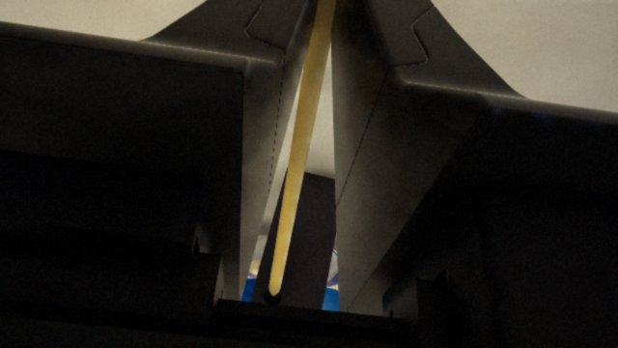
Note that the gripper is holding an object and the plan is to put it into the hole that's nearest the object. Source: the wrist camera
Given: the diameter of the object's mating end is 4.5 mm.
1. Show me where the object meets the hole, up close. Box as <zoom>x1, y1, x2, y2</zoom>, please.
<zoom>240, 240, 340, 340</zoom>
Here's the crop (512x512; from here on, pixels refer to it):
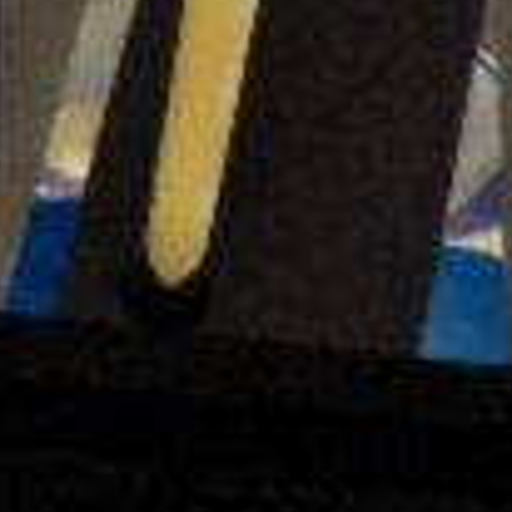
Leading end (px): (170, 275)
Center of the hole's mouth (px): (166, 286)
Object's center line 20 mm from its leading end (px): (194, 146)
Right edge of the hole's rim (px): (212, 294)
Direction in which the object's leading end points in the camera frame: [-0.14, 0.65, 0.75]
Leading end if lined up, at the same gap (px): (167, 281)
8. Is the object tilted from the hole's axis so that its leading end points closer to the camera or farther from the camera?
Closer
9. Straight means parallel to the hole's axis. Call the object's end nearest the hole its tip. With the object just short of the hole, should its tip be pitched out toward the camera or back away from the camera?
Back away from the camera
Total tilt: 7 degrees
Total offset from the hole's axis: 1 mm
